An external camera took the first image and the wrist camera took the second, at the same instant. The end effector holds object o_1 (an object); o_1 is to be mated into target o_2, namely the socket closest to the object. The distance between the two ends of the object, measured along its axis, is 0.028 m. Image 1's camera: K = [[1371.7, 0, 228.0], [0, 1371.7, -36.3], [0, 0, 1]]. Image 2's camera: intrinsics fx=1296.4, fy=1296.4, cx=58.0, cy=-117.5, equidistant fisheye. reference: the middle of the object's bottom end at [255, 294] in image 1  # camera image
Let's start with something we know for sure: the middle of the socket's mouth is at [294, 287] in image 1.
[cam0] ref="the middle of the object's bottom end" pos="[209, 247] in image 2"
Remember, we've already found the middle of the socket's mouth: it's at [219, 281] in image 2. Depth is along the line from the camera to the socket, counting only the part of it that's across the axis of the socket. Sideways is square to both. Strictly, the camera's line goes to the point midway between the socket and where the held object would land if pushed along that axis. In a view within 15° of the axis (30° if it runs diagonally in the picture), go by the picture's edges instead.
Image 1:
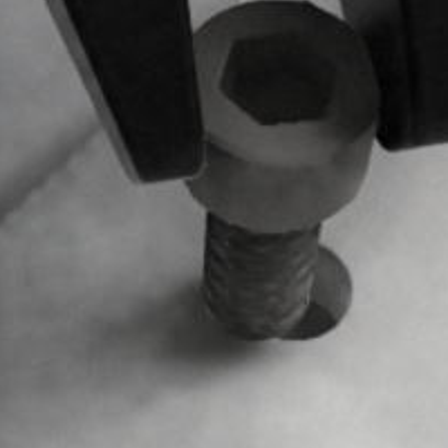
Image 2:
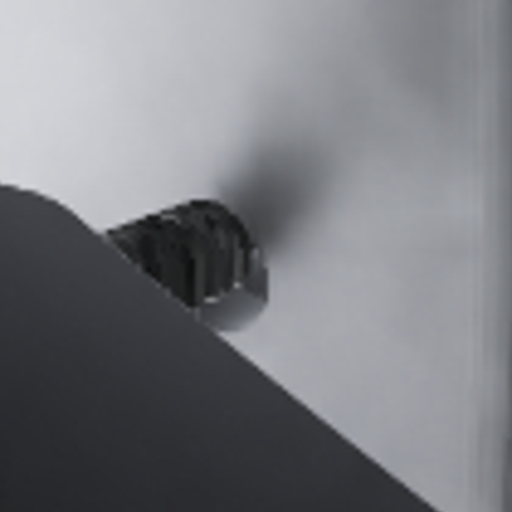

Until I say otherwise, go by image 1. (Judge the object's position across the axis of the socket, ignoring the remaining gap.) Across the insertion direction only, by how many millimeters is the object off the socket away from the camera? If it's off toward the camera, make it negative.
-3 mm
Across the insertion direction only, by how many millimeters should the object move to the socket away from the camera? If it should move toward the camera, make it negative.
+3 mm
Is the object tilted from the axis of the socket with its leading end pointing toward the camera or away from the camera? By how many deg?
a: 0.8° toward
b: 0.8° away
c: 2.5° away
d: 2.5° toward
c
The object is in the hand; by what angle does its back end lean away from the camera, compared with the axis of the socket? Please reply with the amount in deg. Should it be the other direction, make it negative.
-2.5
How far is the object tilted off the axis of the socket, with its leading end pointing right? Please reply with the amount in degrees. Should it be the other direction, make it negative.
-2.5
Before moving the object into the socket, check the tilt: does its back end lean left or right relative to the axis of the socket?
Right
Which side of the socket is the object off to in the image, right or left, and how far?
Left, 3 mm
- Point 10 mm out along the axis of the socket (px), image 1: [298, 218]
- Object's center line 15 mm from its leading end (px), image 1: [266, 191]
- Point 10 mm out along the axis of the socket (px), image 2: [156, 314]
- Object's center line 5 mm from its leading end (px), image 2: [174, 261]
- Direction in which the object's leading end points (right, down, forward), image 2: [0.64, 0.00, 0.77]
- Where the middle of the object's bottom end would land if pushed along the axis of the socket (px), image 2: [228, 237]
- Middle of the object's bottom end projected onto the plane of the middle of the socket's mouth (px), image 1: [255, 315]
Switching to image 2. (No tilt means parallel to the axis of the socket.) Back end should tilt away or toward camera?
toward
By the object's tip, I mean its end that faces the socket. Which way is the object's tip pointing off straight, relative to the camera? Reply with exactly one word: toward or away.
toward
